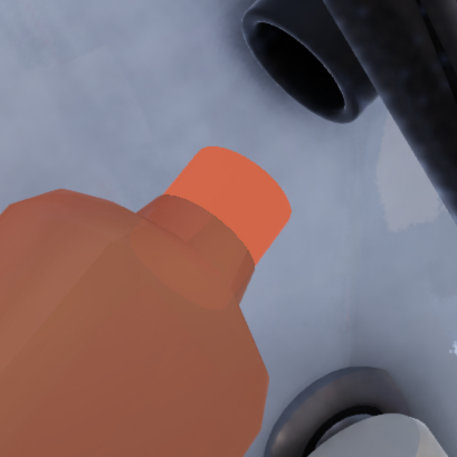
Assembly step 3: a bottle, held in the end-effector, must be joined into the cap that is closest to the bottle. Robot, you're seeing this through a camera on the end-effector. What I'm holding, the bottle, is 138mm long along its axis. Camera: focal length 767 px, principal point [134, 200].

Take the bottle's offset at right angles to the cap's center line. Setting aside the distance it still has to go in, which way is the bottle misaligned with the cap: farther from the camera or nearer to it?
Farther

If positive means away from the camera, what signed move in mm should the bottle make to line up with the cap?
-4.1 mm

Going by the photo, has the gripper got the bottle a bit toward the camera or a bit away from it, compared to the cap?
A bit away from the camera, 4.1 mm.

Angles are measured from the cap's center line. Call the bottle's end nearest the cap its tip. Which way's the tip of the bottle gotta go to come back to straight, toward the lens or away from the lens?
Toward

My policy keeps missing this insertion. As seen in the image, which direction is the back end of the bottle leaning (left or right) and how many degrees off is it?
Right, 6 degrees

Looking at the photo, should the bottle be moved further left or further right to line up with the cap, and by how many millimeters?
Further left, 9.0 mm
